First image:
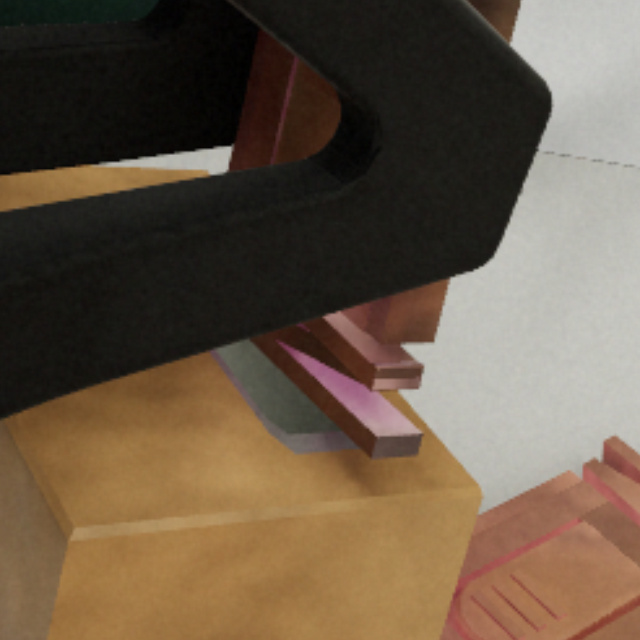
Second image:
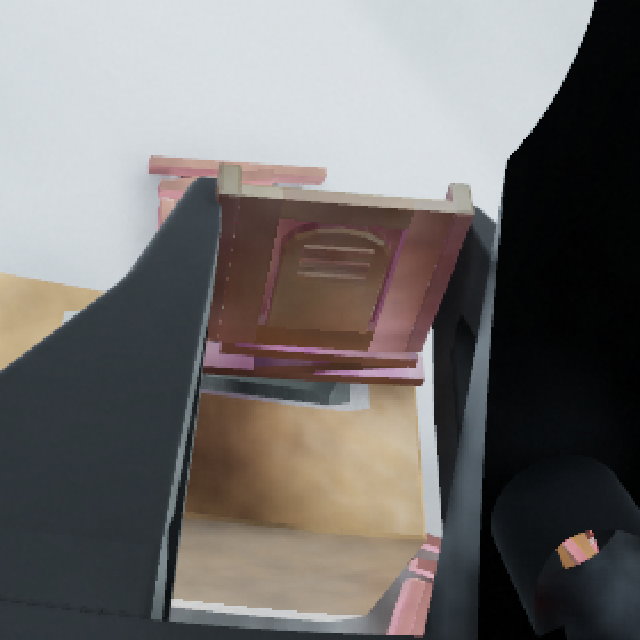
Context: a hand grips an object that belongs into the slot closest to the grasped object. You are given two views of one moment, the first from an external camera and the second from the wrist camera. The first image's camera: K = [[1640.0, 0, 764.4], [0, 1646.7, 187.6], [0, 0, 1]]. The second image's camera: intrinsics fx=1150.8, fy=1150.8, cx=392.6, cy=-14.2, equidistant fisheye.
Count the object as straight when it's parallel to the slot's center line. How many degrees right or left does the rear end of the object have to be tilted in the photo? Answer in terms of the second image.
5° right.
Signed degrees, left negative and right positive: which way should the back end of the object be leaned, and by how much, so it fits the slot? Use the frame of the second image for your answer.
+5°
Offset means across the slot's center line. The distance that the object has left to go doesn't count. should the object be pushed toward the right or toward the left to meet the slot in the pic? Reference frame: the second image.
toward the left
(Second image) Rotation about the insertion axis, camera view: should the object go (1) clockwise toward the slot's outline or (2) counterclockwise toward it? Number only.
1
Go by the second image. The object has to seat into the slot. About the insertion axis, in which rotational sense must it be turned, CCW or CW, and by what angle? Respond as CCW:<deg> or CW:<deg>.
CW:2
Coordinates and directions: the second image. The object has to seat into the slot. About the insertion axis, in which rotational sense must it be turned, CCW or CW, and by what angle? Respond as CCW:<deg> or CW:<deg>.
CW:2
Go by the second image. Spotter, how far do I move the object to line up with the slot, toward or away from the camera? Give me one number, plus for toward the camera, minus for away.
+2.6 mm
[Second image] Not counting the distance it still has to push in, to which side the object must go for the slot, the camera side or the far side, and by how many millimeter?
To the camera side, 2.6 mm.
